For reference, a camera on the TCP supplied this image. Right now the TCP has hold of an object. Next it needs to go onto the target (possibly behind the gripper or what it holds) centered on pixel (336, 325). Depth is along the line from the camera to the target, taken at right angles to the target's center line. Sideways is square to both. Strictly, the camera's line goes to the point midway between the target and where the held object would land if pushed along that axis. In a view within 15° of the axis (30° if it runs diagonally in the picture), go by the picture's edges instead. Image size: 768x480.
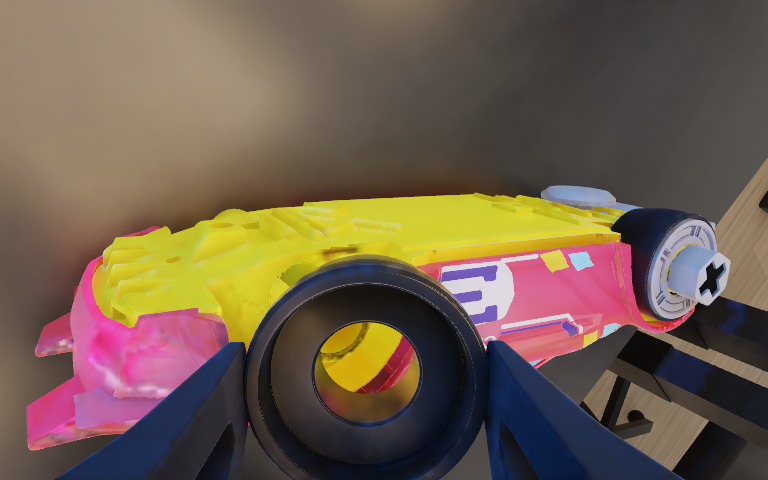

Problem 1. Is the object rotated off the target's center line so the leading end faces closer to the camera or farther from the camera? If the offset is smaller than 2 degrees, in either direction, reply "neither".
Farther
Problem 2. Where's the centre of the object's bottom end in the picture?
(367, 348)
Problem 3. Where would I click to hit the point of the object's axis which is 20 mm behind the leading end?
(367, 383)
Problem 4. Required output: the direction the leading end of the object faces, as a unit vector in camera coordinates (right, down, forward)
[-0.03, -0.13, 0.99]
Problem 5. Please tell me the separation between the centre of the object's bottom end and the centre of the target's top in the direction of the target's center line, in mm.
16.0 mm
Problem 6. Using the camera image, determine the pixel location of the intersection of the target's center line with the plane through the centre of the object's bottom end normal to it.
(365, 351)
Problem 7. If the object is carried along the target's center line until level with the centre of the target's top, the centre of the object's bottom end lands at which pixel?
(338, 323)
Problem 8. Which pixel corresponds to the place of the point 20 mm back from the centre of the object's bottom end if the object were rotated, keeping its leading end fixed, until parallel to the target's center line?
(413, 389)
